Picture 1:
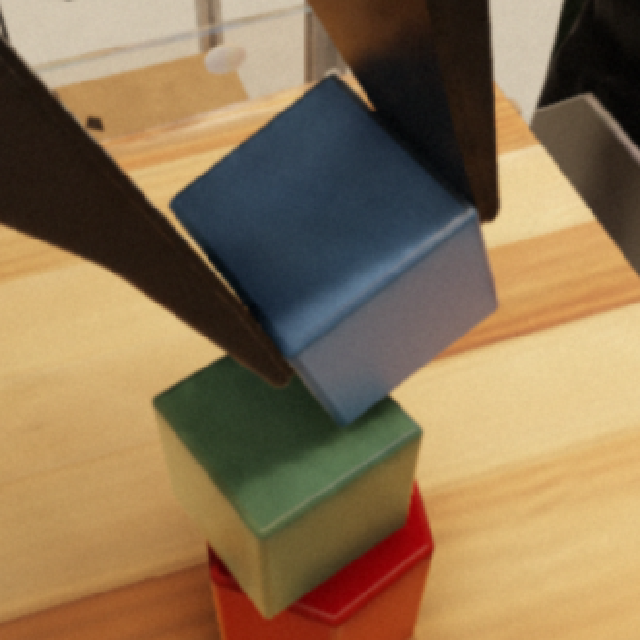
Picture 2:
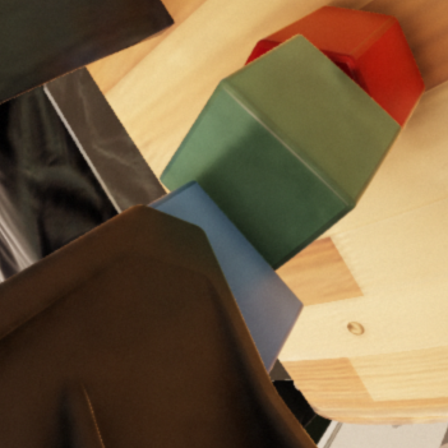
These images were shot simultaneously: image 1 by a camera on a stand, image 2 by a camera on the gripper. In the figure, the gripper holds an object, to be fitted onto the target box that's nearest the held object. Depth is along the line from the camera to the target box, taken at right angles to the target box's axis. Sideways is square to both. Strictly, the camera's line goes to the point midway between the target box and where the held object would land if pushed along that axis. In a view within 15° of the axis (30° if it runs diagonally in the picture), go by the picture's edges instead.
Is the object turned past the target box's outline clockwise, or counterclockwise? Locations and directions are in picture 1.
clockwise
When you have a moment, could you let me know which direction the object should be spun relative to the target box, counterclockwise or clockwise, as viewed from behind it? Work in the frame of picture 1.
Counterclockwise
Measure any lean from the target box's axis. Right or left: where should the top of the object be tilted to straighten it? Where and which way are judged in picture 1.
right
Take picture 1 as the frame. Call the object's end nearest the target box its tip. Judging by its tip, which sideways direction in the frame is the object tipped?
Right
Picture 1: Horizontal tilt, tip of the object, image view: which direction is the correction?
Left
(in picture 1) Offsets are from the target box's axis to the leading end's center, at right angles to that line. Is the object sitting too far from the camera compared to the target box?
Yes
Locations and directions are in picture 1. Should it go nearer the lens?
Yes
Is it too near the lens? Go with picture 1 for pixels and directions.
No
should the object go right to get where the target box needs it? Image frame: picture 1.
no
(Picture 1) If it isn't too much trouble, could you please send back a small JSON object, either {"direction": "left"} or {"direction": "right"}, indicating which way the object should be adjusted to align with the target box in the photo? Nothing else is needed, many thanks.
{"direction": "left"}
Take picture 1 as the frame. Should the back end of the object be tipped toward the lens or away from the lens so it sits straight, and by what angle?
Away from the lens, 14°
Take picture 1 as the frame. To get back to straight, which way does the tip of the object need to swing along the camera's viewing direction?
Toward the camera
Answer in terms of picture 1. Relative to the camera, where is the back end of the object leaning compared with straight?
Toward the camera
